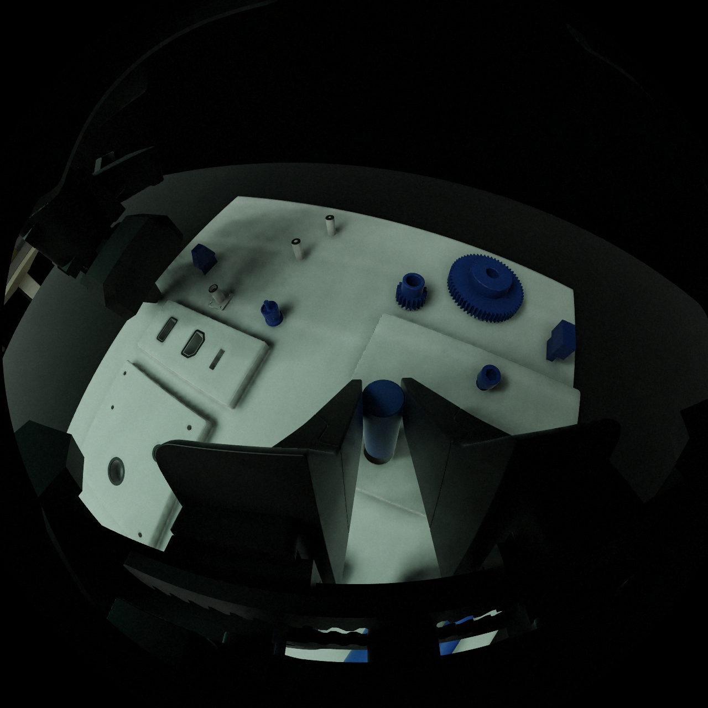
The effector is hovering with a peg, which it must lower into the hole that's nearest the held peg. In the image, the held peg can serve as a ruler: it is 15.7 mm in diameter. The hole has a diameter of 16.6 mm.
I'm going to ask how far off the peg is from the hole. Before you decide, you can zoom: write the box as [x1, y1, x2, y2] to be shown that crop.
[320, 390, 440, 510]
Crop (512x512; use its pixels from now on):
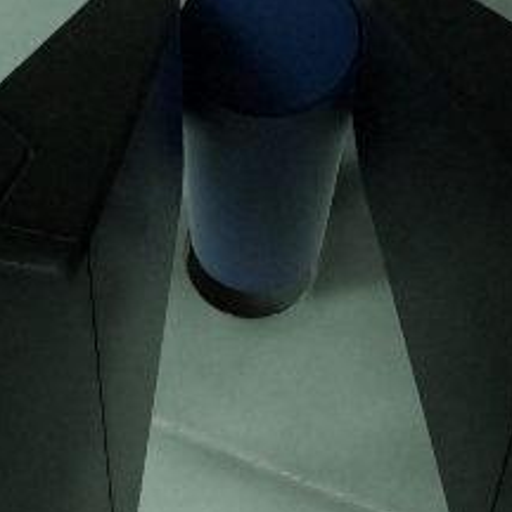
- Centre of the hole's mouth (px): [252, 251]
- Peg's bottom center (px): [257, 232]
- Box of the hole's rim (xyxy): [185, 186, 320, 317]
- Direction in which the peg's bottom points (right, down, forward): [0.06, 0.62, 0.78]
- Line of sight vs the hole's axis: 7 deg

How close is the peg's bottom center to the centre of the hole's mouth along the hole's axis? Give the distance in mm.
Hard to tell from nearly end-on: roughly 1 to 17 mm. A look from the side would settle it.
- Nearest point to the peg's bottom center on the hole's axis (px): [255, 244]
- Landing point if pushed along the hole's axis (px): [255, 239]
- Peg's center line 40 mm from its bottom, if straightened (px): [273, 170]

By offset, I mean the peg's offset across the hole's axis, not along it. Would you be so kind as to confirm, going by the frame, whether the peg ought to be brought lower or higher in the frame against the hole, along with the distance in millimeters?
Lower, 1.5 mm

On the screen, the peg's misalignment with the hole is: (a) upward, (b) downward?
(a) upward

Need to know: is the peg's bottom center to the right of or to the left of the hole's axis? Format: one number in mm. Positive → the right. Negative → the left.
0.3

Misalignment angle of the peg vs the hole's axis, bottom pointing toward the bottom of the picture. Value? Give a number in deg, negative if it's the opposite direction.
12

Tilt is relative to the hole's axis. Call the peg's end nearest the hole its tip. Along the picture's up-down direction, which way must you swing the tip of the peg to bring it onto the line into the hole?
Upward
